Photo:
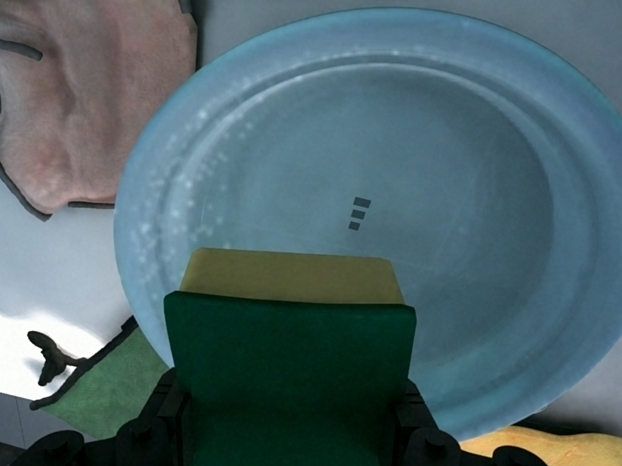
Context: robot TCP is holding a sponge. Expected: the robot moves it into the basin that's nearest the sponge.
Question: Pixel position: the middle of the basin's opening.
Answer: (358, 278)

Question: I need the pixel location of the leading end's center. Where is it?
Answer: (289, 363)

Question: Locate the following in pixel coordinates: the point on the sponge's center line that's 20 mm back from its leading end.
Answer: (287, 406)

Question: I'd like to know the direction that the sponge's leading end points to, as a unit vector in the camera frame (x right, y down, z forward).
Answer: [0.04, -0.46, 0.89]

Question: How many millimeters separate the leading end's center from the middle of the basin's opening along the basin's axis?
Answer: 80.6 mm

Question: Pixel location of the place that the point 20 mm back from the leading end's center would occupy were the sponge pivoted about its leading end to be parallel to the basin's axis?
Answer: (282, 409)

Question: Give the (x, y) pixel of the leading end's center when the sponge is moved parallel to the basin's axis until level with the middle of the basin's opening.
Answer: (309, 248)

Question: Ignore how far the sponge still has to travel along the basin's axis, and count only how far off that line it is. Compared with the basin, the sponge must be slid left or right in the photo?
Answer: Right

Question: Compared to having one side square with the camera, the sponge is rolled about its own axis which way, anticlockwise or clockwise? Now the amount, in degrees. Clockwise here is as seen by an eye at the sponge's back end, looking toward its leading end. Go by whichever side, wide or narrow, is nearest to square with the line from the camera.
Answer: 1 deg anticlockwise

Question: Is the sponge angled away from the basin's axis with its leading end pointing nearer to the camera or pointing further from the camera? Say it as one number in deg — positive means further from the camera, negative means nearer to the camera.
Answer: +5

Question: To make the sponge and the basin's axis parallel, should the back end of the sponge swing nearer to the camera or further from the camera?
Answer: further

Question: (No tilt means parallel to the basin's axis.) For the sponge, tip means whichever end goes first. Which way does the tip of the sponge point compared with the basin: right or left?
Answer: Left

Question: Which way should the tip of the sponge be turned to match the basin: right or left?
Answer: Right

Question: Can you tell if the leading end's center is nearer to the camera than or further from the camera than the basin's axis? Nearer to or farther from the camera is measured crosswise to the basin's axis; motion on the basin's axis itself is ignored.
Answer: nearer

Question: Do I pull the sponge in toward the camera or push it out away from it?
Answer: Push it out away from the camera, 16.6 mm.

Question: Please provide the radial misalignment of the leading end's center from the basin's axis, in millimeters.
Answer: 31.9
